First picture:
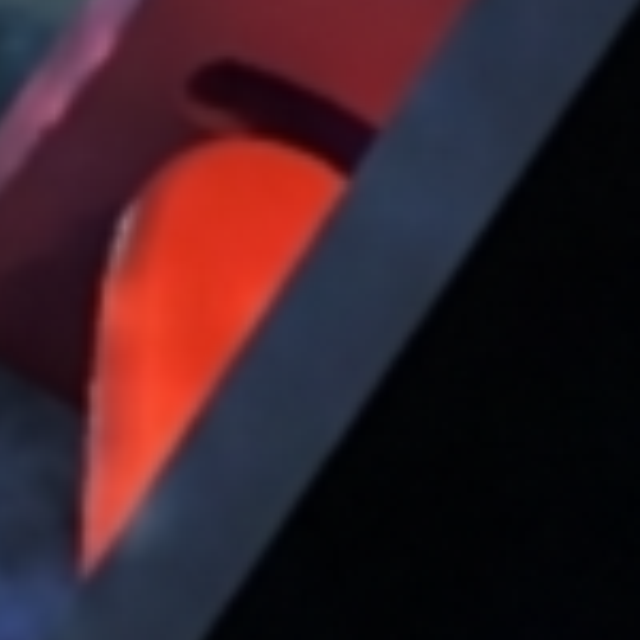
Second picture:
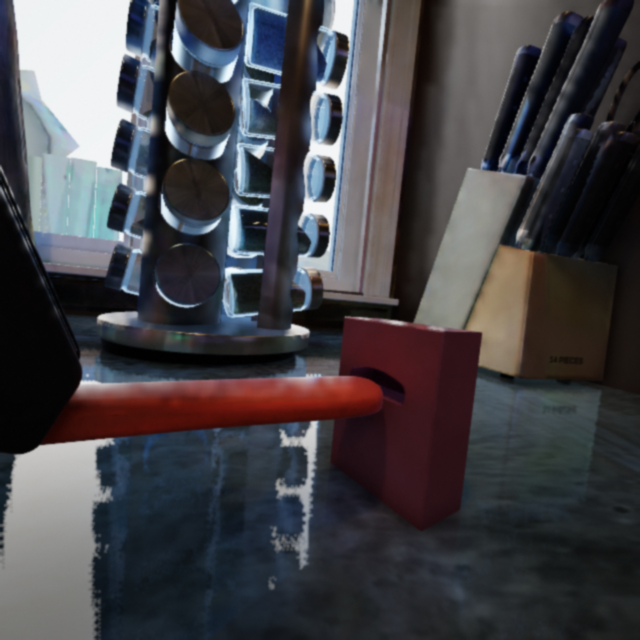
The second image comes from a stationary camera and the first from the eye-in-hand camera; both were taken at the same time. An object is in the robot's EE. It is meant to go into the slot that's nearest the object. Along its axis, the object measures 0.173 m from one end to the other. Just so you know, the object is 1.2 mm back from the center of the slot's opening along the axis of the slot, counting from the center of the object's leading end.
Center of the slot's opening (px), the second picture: (374, 381)
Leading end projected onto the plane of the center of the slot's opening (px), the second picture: (371, 389)
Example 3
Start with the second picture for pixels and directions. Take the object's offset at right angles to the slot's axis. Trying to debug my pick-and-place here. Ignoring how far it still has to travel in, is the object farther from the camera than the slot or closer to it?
Farther
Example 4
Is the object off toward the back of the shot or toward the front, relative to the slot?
Toward the back
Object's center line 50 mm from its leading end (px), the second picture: (204, 402)
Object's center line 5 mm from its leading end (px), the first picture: (293, 230)
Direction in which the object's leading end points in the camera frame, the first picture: [0.14, -0.73, 0.67]
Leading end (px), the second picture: (368, 390)
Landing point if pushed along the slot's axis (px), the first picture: (304, 174)
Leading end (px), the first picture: (300, 185)
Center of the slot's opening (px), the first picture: (336, 157)
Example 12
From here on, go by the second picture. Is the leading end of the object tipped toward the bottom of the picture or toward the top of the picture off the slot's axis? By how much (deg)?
Down, 2°
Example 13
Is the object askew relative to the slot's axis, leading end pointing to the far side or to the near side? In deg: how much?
Far side, 5°
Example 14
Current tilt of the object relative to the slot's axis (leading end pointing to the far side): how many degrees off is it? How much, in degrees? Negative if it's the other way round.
5
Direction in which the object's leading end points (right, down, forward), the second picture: [0.76, 0.09, 0.65]
